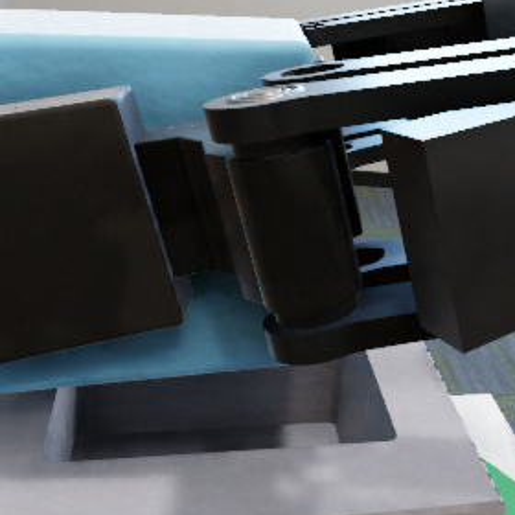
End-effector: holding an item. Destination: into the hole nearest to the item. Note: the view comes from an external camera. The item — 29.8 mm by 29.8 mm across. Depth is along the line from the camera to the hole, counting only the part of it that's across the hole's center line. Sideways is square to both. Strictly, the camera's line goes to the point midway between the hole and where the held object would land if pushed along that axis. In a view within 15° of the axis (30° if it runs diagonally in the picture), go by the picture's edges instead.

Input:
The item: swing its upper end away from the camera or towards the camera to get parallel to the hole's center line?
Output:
towards
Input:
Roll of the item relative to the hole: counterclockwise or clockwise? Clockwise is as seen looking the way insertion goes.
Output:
clockwise
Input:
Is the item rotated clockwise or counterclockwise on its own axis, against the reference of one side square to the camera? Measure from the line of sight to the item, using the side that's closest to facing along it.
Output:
clockwise
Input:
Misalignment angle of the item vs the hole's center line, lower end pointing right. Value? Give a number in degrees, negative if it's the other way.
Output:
7.3
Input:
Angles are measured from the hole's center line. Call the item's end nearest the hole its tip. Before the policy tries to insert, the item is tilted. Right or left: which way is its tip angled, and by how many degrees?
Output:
Right, 7.3 degrees
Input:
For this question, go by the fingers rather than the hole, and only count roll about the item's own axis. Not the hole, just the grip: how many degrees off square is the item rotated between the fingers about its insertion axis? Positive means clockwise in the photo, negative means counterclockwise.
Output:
-1.5°
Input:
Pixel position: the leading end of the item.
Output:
[164, 318]
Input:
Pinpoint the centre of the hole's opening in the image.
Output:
[227, 367]
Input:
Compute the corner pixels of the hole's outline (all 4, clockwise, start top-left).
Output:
[77, 303], [349, 305], [399, 440], [39, 463]
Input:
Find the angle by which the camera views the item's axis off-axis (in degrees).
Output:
68.3
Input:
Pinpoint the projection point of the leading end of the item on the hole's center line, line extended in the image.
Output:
[231, 320]
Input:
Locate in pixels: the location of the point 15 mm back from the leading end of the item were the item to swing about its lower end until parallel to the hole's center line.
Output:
[172, 181]
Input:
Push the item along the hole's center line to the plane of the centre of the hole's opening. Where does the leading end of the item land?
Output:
[162, 366]
